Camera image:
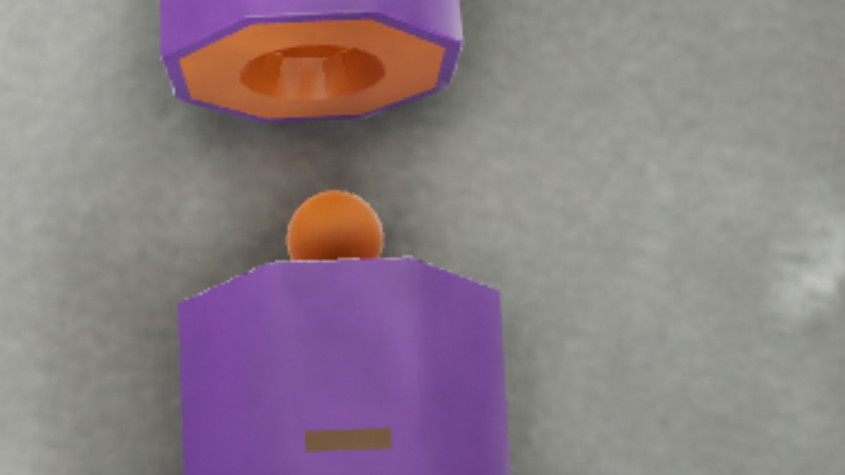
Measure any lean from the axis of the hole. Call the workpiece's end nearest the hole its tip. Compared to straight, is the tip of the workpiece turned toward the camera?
No
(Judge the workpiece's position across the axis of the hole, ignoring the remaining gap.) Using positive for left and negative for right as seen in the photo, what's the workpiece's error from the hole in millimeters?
-2 mm
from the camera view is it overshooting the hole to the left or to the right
to the right
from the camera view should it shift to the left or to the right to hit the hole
to the left
